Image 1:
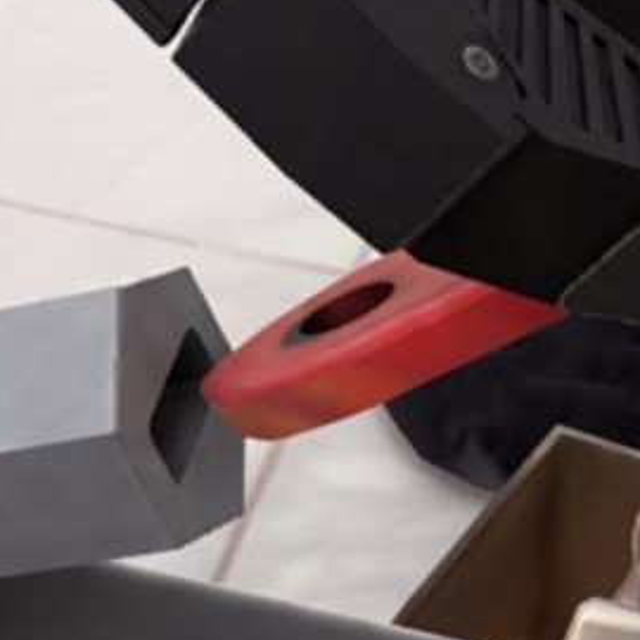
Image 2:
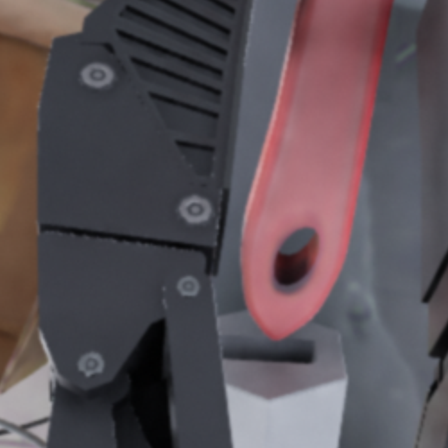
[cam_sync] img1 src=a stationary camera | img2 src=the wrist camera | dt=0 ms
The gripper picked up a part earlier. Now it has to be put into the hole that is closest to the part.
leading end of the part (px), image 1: [217, 405]
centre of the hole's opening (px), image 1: [184, 403]
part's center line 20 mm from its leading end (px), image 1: [317, 358]
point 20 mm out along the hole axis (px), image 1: [306, 381]
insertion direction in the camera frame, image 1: [-0.87, 0.18, 0.45]
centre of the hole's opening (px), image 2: [266, 349]
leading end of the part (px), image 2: [275, 329]
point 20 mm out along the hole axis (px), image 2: [273, 279]
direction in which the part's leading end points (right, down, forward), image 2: [-0.17, 0.75, 0.64]
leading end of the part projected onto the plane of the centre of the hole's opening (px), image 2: [273, 348]
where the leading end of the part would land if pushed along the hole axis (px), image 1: [182, 411]
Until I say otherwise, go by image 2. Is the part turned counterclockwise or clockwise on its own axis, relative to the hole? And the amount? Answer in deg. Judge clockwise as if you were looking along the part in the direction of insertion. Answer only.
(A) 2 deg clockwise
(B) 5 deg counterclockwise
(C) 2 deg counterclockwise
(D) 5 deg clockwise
A
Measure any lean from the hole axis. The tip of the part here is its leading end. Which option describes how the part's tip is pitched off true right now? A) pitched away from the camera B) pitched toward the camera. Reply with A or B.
A
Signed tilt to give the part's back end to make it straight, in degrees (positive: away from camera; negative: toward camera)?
+17°
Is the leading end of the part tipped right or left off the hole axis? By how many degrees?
4 deg left
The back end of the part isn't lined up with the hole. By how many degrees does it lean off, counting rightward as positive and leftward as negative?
+4°
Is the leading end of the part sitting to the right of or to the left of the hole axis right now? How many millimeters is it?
1.6 mm right
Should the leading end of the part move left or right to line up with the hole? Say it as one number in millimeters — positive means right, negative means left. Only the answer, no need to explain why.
-1.6
